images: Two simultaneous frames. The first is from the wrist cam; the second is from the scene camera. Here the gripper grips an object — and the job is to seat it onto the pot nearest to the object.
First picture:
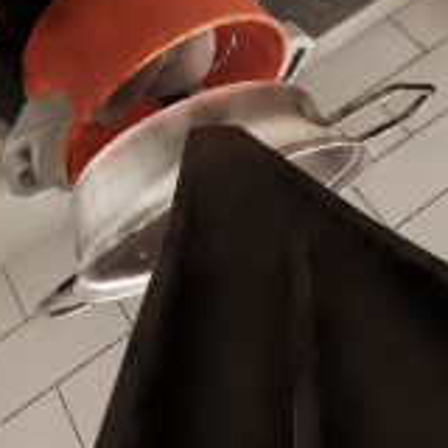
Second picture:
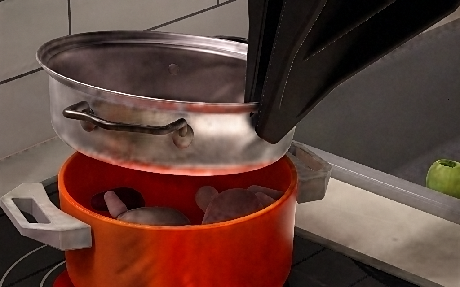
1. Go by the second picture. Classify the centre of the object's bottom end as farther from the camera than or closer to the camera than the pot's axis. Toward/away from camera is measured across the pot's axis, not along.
farther
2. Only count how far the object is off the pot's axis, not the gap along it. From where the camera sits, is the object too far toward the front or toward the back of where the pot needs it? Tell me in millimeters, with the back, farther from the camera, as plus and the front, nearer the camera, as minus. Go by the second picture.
+8.5 mm
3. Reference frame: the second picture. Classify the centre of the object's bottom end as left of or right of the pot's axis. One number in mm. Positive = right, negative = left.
-2.8
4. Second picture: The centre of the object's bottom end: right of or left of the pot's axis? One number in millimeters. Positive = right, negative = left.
-2.8
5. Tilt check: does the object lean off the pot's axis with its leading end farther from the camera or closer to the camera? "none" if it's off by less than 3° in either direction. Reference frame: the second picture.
closer
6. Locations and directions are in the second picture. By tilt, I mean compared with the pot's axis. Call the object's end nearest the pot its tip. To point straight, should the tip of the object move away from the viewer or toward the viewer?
away
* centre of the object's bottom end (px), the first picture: (191, 152)
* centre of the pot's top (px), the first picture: (185, 117)
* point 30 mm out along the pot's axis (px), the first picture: (240, 191)
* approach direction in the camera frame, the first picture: [-0.54, -0.73, 0.42]
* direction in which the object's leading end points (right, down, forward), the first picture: [-0.40, -0.81, 0.43]
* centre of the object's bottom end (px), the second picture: (169, 142)
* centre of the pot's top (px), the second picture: (178, 173)
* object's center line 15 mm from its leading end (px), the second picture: (173, 101)
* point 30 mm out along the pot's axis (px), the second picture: (177, 93)
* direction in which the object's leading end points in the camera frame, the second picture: [-0.11, 0.95, 0.29]
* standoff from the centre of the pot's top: 7.9 mm
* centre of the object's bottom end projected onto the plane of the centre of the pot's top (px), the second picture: (169, 162)
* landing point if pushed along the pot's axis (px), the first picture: (178, 134)
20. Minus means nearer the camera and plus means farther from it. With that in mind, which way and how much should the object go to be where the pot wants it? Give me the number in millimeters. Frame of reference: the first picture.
-7.3 mm
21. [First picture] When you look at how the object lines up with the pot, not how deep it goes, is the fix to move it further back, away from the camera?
No
